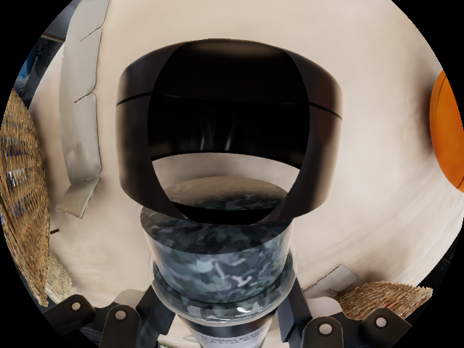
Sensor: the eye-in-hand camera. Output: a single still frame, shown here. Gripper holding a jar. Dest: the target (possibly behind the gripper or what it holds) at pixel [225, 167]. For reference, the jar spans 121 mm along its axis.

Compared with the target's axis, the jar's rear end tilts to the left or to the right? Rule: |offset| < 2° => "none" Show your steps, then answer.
Leading end at x=216, y=199
50 mm back along its center line: x=226, y=297
If it were straight, that would be at x=215, y=296
The difference has a component of 11.0 px to the right
At about 2.25 px/mm, that's 11.0 / 2.25 = 4.9 mm
Its rear end leans asin(4.9 / 50) = 6° that way, so its leading end points to the left
Final answer: right

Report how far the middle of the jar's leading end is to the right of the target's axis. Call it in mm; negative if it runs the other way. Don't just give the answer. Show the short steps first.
Leading end at x=216, y=199, target at x=225, y=167
Gap along the axis ≈ 9.1 mm
Pushed straight in, it lands at x=218, y=166
Its miss has a component of 7.7 px to the left
Scale that way ≈ 3.99 px/mm
Offset = 7.7 / 3.99 = 1.9 mm
Final answer: -1.9

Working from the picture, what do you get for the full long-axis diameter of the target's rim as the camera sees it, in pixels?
176

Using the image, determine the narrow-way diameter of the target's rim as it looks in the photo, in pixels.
55

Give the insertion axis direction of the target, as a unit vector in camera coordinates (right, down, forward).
[0.07, -0.95, -0.29]

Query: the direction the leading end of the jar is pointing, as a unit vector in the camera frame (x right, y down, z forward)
[-0.03, -0.96, -0.29]
